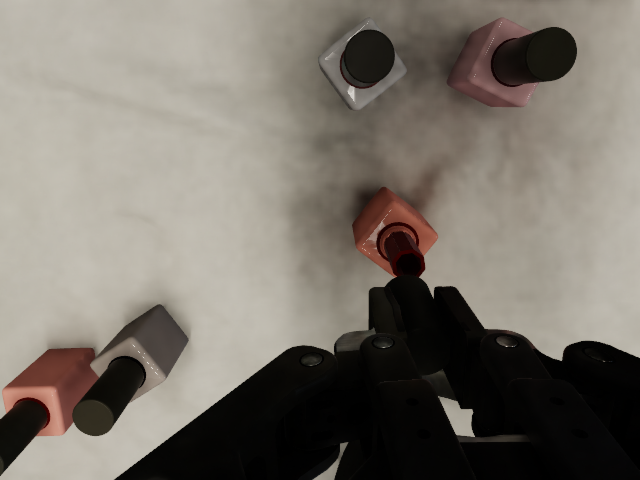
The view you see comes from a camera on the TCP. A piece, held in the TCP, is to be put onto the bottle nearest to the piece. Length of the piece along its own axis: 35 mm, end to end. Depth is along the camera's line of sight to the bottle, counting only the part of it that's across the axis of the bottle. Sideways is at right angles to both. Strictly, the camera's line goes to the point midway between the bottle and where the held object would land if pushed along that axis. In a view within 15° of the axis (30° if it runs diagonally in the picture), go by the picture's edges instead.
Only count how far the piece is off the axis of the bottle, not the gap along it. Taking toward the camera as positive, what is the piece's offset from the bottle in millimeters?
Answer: -5.6 mm
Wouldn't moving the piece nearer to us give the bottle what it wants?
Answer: Yes
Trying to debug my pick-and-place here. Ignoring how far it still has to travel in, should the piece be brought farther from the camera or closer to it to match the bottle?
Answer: Closer
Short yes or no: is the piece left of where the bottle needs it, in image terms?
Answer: Yes
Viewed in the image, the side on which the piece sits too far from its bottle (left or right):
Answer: Left
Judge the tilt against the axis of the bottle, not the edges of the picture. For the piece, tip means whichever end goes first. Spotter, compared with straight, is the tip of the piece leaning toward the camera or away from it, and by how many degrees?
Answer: Toward the camera, 7°
